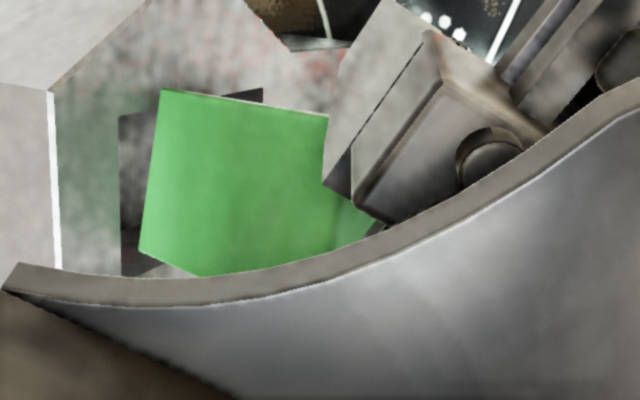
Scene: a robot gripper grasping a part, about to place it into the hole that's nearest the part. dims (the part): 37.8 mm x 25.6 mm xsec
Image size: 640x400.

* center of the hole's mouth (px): (199, 175)
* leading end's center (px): (240, 175)
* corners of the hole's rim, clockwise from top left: (117, 116), (263, 87), (258, 219), (121, 283)
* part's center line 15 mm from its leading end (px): (302, 193)
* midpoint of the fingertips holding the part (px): (338, 189)
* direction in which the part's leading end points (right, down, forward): [-0.73, -0.21, 0.66]
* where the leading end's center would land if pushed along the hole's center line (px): (213, 169)
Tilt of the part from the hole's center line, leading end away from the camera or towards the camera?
away
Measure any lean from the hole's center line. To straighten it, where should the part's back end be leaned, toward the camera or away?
It should be leaned away from the camera.
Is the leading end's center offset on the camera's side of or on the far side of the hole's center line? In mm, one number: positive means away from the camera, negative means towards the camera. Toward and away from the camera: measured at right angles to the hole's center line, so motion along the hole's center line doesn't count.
3.6
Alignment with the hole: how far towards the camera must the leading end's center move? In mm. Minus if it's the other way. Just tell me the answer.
3.6
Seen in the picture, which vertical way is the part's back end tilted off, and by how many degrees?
Down, 2.5°
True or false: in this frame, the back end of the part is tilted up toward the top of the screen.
False
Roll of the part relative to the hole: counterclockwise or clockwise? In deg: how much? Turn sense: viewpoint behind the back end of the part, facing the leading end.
12.2° clockwise
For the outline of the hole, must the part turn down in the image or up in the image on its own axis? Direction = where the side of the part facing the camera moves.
down
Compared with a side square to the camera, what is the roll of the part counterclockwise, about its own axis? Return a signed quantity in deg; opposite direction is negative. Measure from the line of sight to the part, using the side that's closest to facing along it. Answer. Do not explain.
9.0
